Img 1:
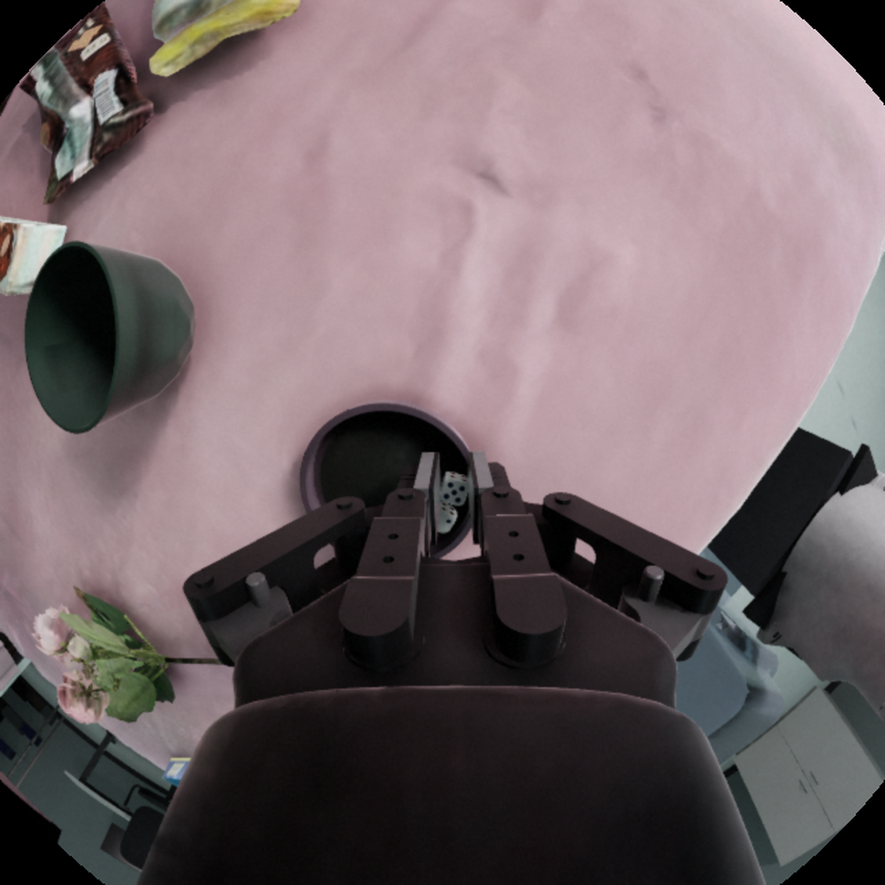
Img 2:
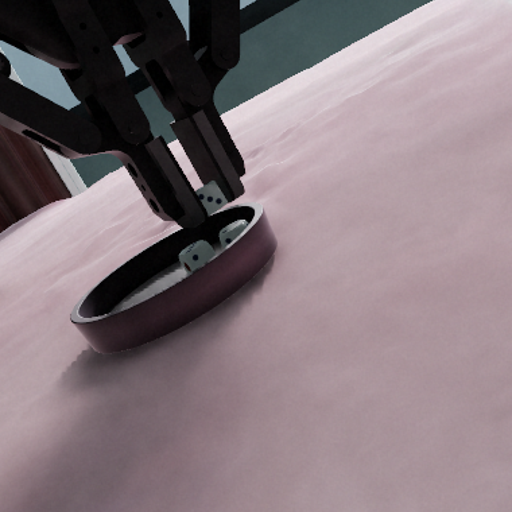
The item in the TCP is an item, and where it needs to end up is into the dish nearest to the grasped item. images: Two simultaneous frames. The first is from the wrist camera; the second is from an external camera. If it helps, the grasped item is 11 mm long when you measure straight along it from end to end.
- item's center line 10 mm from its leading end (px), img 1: (454, 492)
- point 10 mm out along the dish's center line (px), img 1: (383, 505)
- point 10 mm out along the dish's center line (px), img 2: (152, 236)
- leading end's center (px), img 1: (454, 484)
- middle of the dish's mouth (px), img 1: (387, 494)
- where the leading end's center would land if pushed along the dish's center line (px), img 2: (221, 217)
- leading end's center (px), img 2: (216, 209)
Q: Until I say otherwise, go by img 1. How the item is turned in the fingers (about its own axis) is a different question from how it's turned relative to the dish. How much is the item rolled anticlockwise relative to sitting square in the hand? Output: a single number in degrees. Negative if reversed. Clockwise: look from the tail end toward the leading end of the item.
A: -20
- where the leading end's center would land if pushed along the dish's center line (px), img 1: (454, 481)
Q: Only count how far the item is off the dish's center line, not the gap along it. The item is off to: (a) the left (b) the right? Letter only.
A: b
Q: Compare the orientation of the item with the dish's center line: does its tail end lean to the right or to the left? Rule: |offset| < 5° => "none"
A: none
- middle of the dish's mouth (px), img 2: (165, 259)
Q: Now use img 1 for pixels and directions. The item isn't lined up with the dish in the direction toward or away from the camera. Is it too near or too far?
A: Too near
